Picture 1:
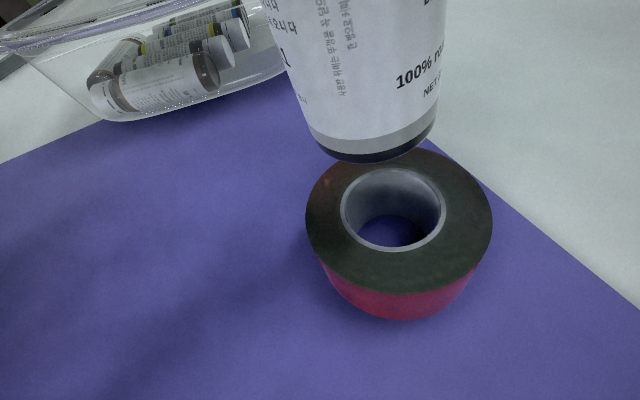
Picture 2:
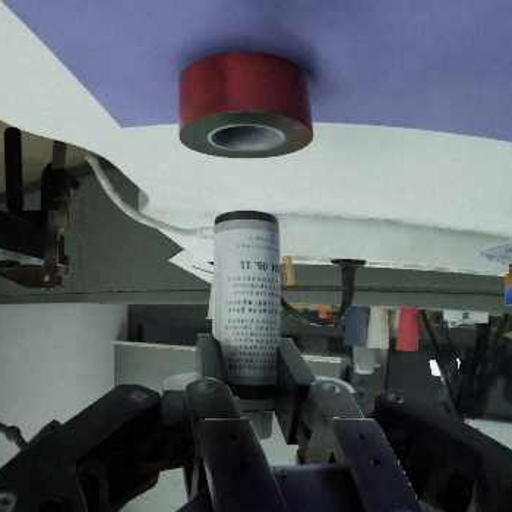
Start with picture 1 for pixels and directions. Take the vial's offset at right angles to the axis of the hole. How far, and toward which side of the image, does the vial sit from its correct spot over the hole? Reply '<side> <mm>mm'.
left 4mm

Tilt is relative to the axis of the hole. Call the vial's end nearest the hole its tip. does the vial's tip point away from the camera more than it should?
yes

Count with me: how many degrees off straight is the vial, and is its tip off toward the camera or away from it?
2 degrees, away from the camera.

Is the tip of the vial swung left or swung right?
It's swung right.

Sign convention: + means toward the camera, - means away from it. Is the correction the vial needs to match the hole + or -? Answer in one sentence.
The correction is -.

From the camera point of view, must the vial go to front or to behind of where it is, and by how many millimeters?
To behind, 3 mm
